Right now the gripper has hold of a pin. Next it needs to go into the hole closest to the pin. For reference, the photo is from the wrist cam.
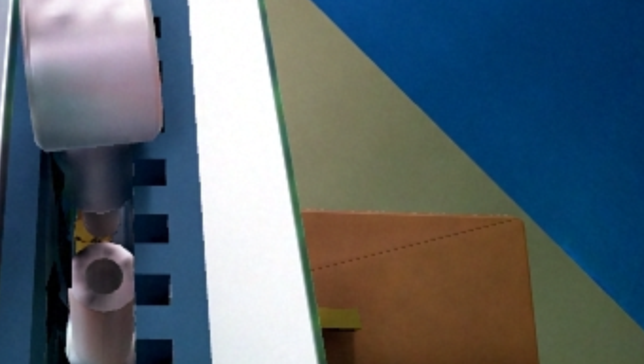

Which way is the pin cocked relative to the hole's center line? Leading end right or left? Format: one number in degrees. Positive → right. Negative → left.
3

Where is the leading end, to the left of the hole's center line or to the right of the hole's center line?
Left

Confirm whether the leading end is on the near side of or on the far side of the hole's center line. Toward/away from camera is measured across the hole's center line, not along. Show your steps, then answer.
Leading end at (101, 220), hole at (103, 276)
Gap along the axis ≈ 3.0 mm
Pushed straight in, it lands at (99, 233)
Its miss has a component of 42.0 px to the far side
Scale that way ≈ 10.76 px/mm
Offset = 42.0 / 10.76 = 3.9 mm
=> Far side

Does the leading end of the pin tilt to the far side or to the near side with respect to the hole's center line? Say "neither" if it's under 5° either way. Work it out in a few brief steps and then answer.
Leading end at (101, 220)
30 mm back along its center line: (92, 103)
If it were straight, that would be at (125, 47)
The difference has a component of 57.4 px to the near side
At about 13.49 px/mm, that's 57.4 / 13.49 = 4.3 mm
Its tail end leans asin(4.3 / 30) = 8° that way, so its leading end points to the far side
=> Far side

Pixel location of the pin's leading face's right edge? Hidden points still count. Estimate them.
(119, 223)

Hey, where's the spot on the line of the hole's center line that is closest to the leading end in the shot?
(105, 265)
